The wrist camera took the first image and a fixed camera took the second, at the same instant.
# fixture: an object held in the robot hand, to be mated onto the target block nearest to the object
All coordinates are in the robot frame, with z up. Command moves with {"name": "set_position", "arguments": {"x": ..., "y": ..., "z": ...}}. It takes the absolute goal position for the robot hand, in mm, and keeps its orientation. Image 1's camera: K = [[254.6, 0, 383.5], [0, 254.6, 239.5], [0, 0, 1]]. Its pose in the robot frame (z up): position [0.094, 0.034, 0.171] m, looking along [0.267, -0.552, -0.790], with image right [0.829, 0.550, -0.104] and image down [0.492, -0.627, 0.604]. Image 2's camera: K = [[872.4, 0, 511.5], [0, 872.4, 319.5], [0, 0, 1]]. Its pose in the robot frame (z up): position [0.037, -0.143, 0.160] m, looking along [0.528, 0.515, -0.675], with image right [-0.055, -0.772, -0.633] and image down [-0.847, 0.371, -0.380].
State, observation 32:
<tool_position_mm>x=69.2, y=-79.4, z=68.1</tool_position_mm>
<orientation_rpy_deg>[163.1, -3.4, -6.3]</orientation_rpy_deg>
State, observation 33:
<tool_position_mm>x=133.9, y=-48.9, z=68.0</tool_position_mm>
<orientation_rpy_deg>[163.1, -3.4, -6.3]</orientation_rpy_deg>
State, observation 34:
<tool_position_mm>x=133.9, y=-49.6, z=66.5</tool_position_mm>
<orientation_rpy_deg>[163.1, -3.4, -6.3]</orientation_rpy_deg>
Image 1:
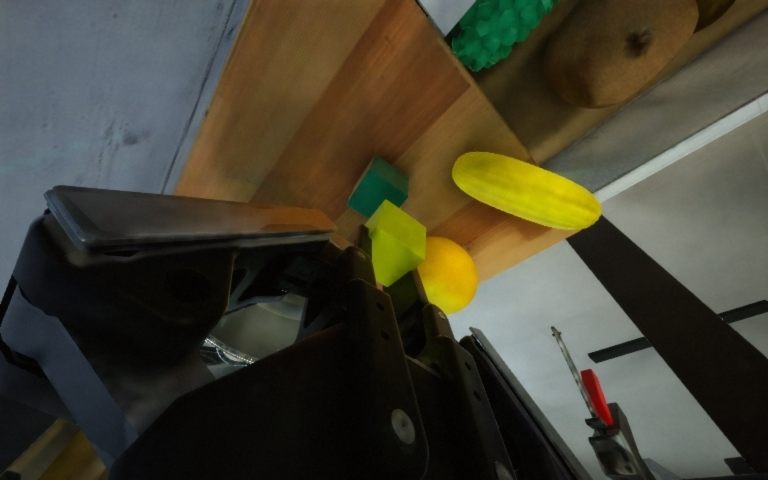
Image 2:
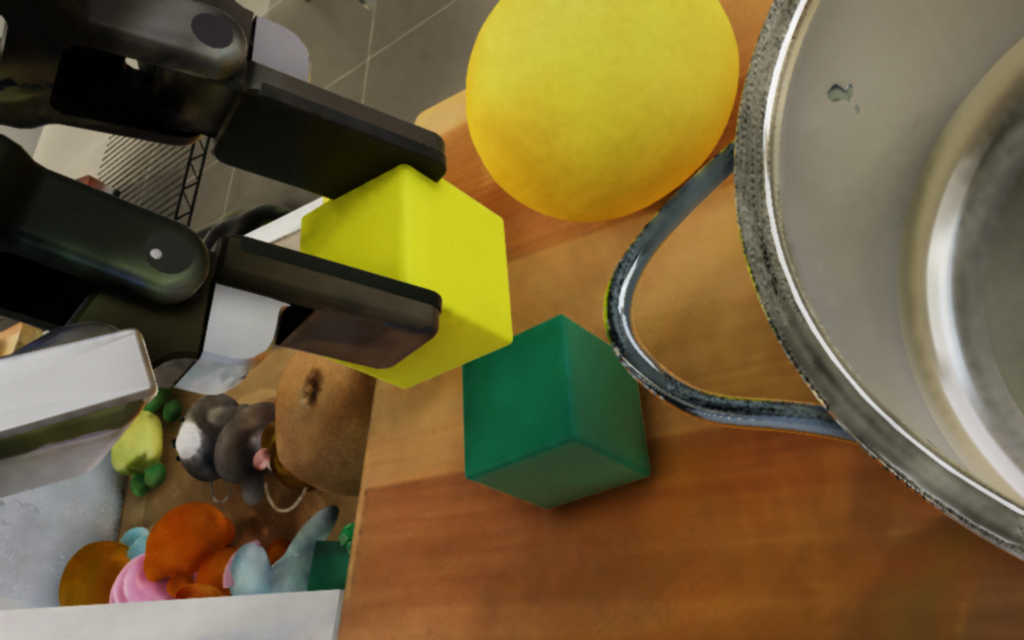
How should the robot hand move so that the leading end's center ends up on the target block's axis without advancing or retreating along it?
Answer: {"name": "set_position", "arguments": {"x": 119.9, "y": -48.9, "z": 66.5}}
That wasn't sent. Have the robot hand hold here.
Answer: {"name": "set_position", "arguments": {"x": 133.9, "y": -49.6, "z": 66.5}}
